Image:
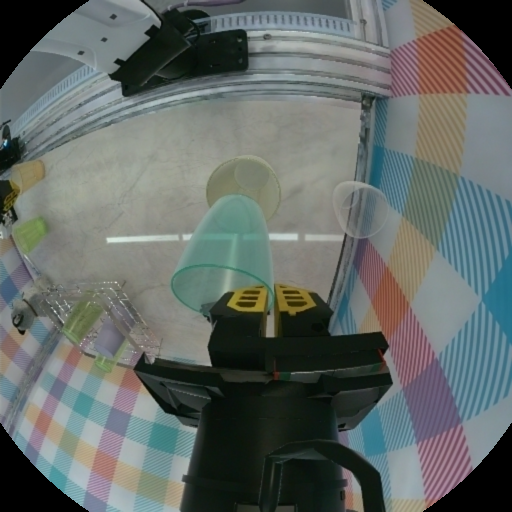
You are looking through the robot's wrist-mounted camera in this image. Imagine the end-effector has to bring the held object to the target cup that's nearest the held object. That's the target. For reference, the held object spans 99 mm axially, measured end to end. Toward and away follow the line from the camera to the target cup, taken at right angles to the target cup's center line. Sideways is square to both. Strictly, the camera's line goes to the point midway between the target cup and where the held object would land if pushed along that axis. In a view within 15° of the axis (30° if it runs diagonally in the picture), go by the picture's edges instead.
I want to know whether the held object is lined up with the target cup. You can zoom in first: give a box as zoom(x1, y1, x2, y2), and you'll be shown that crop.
zoom(130, 90, 360, 320)
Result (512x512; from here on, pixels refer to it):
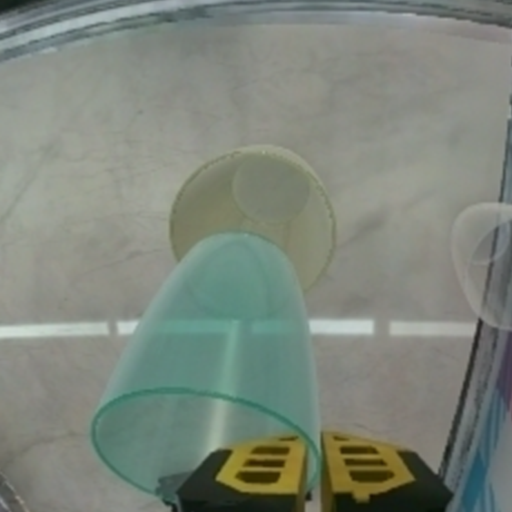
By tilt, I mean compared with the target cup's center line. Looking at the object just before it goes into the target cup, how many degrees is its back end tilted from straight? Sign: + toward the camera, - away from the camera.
-14.8°
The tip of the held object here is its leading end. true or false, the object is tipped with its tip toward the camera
true
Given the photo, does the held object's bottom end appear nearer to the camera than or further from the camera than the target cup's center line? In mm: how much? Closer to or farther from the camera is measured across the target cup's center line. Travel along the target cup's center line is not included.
18 mm further
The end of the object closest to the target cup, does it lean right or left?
It leans left.
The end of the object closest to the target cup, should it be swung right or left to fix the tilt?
It should be swung right.
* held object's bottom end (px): (239,276)
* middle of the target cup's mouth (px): (250,235)
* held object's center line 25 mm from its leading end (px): (232,312)
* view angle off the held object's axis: 38.7°
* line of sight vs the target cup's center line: 18.4°
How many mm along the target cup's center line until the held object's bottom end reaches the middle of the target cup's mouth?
Can't tell exactly at this size: about 5 to 28 mm. A closer look would help.
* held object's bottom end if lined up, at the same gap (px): (248,240)
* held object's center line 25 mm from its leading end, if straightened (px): (231,298)
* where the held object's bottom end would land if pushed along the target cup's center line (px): (242,269)
